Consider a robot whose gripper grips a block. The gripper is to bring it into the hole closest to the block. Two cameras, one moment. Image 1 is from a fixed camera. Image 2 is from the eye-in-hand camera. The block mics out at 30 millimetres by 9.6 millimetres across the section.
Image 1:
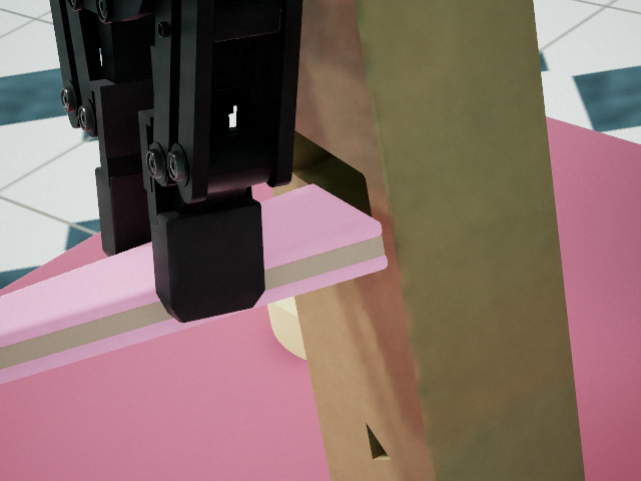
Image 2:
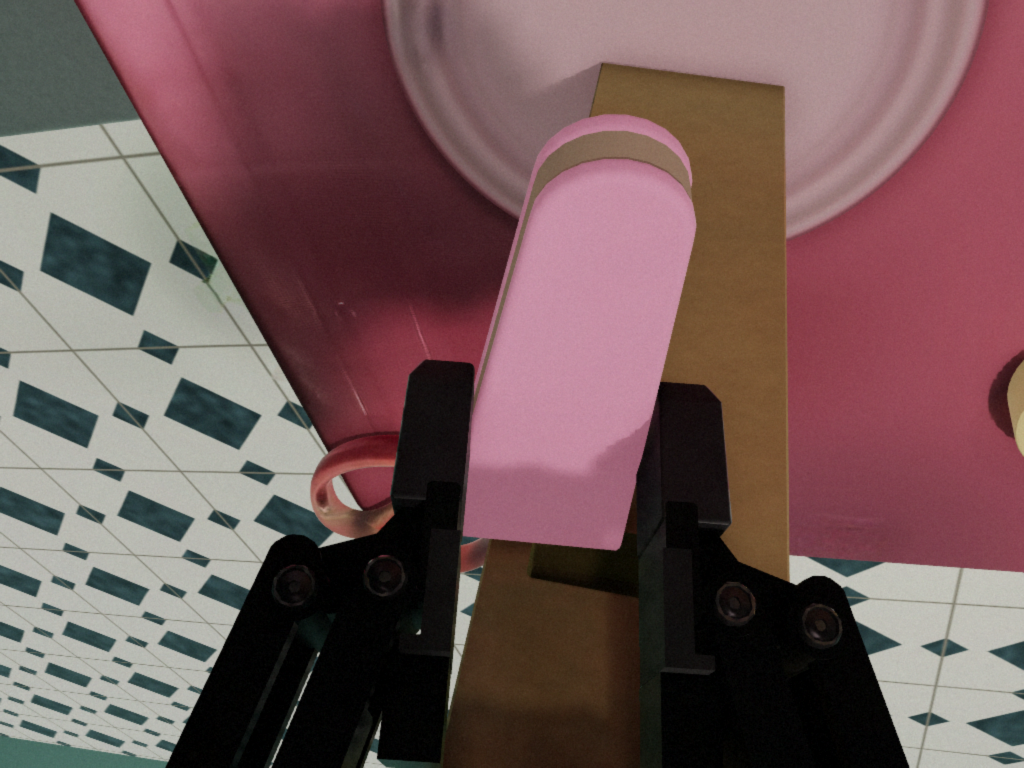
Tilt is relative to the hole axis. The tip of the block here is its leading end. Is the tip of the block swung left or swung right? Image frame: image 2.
It's swung left.

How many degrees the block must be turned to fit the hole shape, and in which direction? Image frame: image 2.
8° clockwise

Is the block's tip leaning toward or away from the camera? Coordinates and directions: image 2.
It's leaning away from the camera.

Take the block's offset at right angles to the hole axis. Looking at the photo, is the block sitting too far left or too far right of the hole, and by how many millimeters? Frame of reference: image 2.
Too far left, 16.9 mm

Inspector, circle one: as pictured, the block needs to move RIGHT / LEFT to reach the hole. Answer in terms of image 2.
Right

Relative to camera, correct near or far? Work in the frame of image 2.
Near

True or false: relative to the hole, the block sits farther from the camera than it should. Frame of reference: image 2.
True

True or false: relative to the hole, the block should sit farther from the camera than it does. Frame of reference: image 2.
False
